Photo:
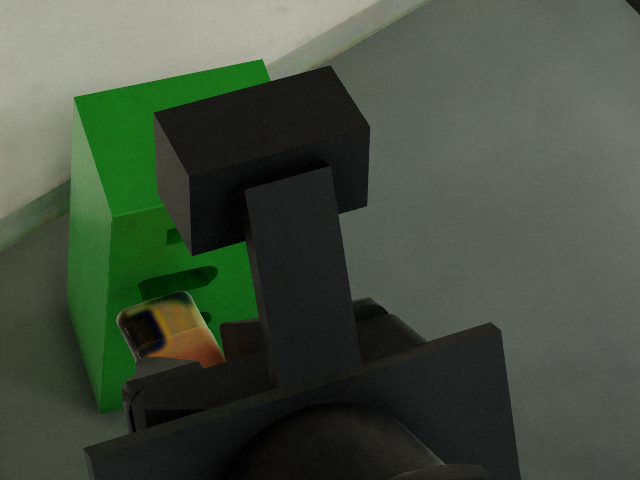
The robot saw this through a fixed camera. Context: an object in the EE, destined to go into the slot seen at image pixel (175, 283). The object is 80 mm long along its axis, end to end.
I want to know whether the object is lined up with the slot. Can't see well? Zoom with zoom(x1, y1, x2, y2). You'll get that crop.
zoom(10, 190, 280, 460)
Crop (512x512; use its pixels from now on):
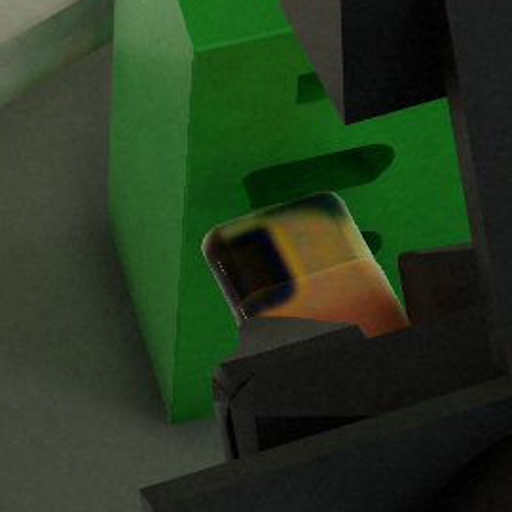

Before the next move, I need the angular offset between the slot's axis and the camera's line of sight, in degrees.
61.7 degrees

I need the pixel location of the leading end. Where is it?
(270, 224)

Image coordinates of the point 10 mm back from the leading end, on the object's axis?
(296, 273)

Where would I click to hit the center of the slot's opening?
(314, 176)

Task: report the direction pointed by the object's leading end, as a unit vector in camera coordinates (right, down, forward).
[-0.41, -0.70, 0.59]

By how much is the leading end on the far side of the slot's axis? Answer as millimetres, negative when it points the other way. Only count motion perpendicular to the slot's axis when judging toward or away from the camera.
-3.6

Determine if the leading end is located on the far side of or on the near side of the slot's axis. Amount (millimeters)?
near side, 3.6 mm

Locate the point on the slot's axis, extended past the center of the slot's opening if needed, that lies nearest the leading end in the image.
(328, 217)

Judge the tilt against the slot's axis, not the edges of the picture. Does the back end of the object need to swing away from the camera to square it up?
Yes

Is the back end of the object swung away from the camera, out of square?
No

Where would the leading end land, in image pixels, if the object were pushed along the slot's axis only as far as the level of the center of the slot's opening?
(256, 183)

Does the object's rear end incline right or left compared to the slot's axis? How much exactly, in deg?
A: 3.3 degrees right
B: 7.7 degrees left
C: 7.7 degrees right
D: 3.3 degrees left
C
